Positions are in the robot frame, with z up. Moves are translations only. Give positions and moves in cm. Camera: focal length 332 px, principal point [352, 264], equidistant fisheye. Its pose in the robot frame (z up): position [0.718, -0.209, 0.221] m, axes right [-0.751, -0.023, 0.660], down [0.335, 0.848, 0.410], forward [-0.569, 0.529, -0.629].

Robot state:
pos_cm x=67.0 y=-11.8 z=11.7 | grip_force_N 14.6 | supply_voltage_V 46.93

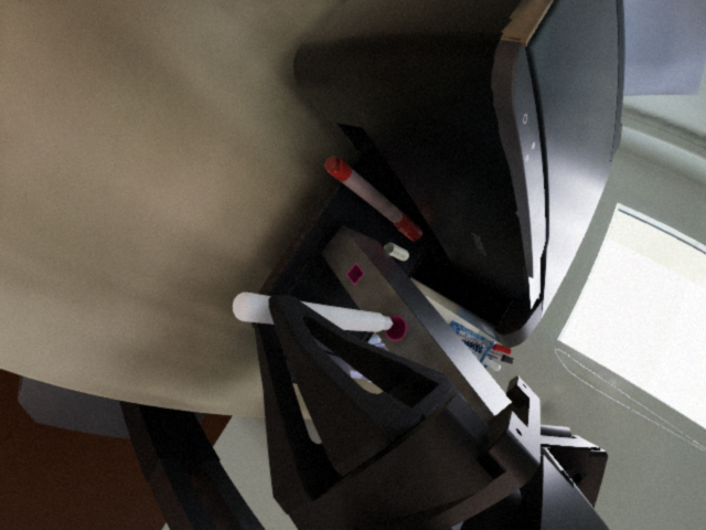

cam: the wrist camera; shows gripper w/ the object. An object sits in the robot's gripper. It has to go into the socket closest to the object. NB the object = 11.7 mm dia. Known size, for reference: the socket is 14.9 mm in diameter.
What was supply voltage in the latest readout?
46.93 V

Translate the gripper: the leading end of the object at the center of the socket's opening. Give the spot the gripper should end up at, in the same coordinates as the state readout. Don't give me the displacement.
x=67.0 y=-11.6 z=12.1

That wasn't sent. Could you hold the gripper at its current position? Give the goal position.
x=67.0 y=-11.8 z=11.7
